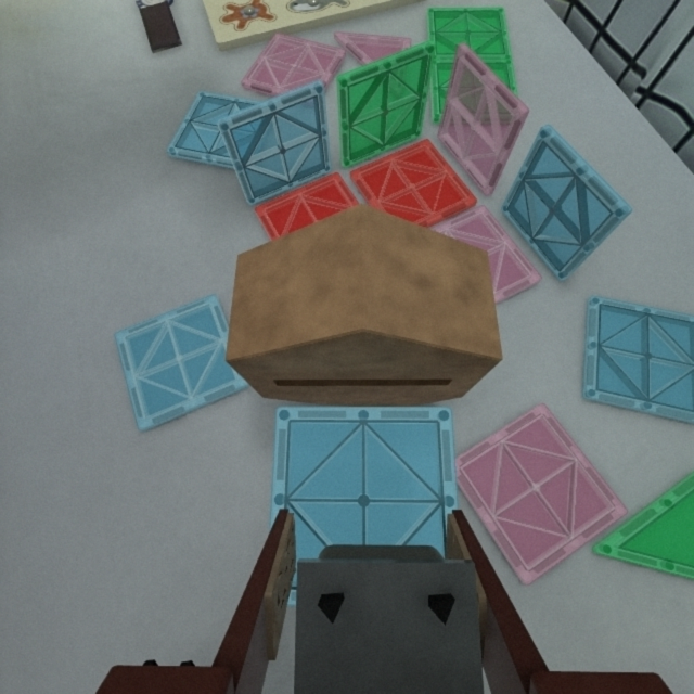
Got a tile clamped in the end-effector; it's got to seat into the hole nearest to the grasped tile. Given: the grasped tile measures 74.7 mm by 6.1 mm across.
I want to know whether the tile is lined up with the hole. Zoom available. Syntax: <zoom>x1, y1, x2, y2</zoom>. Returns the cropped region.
<zoom>170, 330, 500, 660</zoom>
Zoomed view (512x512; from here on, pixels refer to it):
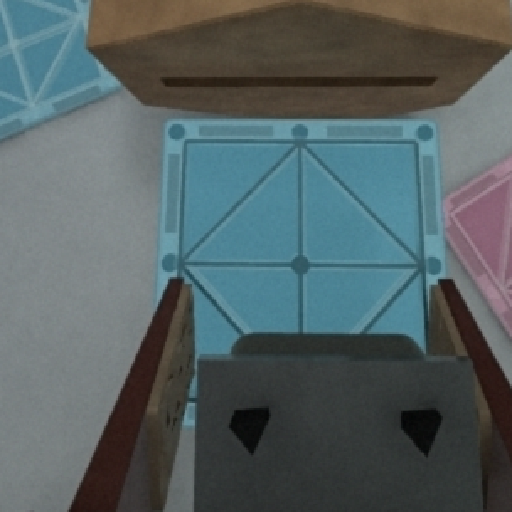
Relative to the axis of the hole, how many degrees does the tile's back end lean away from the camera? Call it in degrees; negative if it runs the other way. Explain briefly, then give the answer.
If it were straight, the tile would be seen about 78° from end-on
It's seen about 83° from end-on
Its back end leans 83 - 78 = 5° farther from the camera, so its leading end points closer to the camera
Answer: 5
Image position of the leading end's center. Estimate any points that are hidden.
(299, 120)
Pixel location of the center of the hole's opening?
(297, 82)
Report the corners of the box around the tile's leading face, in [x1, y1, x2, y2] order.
[166, 118, 435, 121]
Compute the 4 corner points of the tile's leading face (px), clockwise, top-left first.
(166, 118), (435, 119), (430, 121), (170, 121)
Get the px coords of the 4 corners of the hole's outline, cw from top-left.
(158, 77), (439, 76), (431, 86), (166, 87)
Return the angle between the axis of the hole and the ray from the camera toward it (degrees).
75
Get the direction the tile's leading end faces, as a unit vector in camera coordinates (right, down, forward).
[0.01, -0.96, 0.27]
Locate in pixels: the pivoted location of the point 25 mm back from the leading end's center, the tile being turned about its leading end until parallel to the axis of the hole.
(300, 214)
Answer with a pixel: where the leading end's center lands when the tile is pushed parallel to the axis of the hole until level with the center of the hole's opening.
(299, 77)
